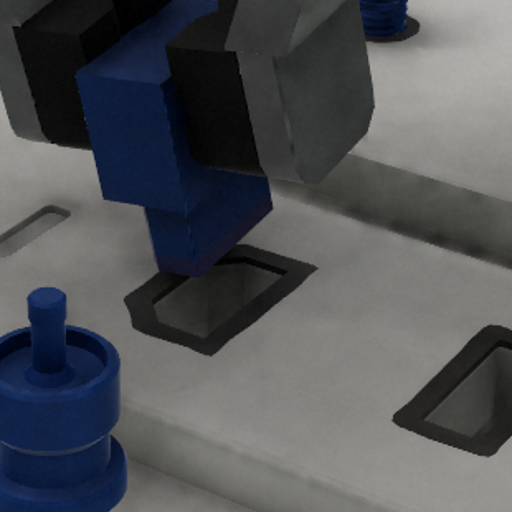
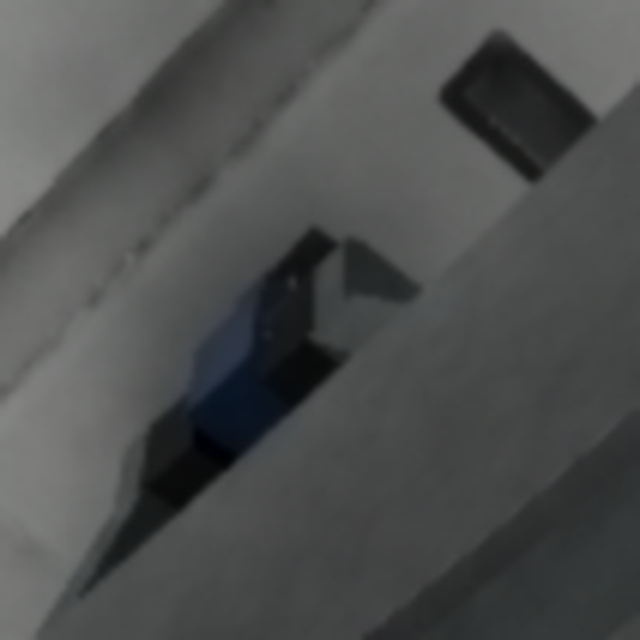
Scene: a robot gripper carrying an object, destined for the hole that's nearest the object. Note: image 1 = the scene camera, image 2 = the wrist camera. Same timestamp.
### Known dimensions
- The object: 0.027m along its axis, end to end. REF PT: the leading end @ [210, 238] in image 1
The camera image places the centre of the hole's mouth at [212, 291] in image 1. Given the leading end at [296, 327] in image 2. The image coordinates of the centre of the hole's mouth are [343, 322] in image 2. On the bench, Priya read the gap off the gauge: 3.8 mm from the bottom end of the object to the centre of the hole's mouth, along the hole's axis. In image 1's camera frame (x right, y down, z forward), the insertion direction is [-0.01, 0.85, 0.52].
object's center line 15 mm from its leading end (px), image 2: [290, 386]
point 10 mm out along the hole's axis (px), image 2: [344, 347]
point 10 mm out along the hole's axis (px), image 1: [213, 218]
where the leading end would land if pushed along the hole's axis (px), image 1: [210, 265]
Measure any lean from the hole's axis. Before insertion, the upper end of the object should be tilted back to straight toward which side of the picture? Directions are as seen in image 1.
Right
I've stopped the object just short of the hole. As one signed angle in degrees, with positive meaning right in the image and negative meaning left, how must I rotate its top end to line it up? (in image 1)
11°
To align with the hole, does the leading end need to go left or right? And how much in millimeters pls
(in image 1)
0.3 mm right
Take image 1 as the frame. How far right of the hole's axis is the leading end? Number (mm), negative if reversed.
-0.3
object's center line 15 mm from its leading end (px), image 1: [187, 128]
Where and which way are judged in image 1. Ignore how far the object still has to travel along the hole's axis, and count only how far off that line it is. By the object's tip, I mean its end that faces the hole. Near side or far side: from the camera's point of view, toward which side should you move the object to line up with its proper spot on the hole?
Near side
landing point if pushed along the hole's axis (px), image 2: [296, 318]
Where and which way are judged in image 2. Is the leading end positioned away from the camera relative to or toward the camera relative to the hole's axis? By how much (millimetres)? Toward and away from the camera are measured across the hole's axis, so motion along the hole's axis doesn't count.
0.7 mm toward
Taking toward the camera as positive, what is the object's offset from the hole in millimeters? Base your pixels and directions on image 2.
0.7 mm
